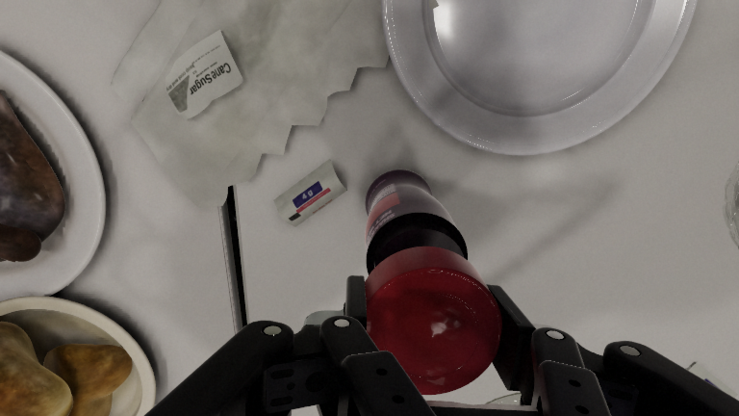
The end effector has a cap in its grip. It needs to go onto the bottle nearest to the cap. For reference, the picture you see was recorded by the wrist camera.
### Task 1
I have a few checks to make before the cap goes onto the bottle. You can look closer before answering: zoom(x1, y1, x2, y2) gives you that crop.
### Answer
zoom(320, 156, 580, 416)
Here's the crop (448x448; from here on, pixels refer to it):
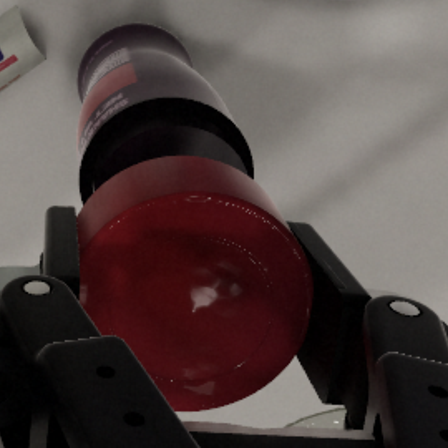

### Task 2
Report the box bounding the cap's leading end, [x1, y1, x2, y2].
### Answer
[66, 154, 287, 354]

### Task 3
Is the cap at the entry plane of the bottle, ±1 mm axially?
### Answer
No

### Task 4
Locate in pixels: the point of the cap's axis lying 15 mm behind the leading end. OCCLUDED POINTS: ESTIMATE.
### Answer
x=187, y=295

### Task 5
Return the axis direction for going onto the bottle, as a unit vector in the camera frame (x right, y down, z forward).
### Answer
[-0.03, -0.32, 0.95]

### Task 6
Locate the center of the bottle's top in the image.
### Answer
x=172, y=198

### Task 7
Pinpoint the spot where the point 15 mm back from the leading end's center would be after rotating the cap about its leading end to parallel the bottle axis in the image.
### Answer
x=188, y=298

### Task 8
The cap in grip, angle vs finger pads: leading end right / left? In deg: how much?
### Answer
1° right

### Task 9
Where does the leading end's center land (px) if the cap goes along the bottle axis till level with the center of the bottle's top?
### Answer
x=158, y=192

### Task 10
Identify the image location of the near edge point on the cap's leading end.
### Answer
x=147, y=159

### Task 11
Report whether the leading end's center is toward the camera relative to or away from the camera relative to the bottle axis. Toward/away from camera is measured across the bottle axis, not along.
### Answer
Toward

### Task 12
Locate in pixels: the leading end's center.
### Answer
x=177, y=258
